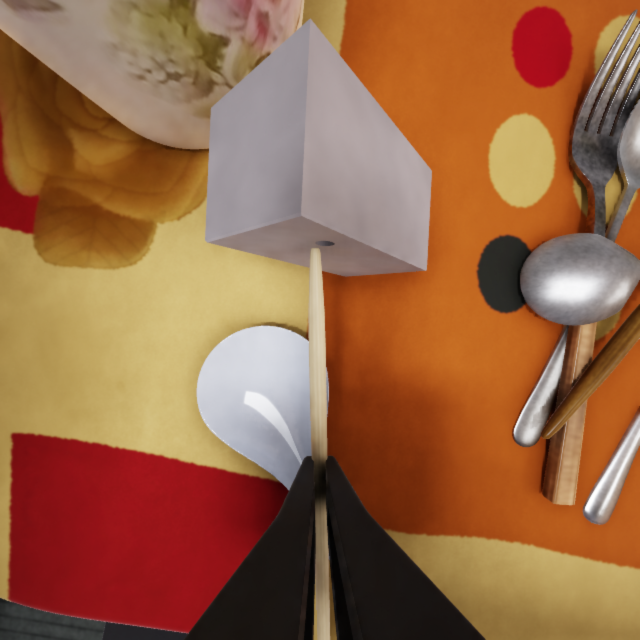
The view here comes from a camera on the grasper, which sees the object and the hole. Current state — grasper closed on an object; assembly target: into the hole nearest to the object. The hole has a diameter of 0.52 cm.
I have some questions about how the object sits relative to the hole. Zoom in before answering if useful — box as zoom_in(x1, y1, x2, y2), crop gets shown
zoom_in(260, 230, 370, 340)
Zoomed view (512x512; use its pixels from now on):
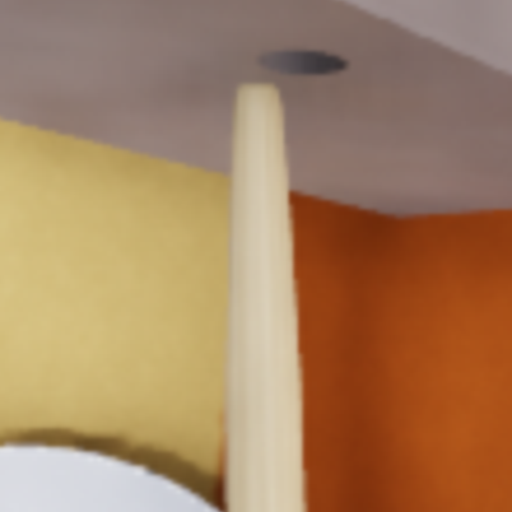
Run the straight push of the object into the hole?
Not yet. Tilt the object's back end 4° to the left and 15° toward the viewer, pivoting on its leading end. Shift the object 3 mm to the right and 2 mm toward the viewer. Then guide it straight in.
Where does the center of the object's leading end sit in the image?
(256, 83)
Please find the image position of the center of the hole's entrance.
(302, 63)
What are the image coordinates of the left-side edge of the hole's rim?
(256, 60)
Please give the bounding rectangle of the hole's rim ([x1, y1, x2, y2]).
[256, 50, 347, 74]
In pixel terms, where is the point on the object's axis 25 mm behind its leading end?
(266, 487)
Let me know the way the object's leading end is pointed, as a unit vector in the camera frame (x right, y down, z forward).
[-0.02, -0.96, -0.27]
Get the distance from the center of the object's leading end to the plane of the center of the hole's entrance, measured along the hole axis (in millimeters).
1 mm
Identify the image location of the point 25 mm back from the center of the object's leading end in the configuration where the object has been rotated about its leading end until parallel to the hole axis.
(236, 508)
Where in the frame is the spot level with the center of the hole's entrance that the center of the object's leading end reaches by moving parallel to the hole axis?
(257, 70)
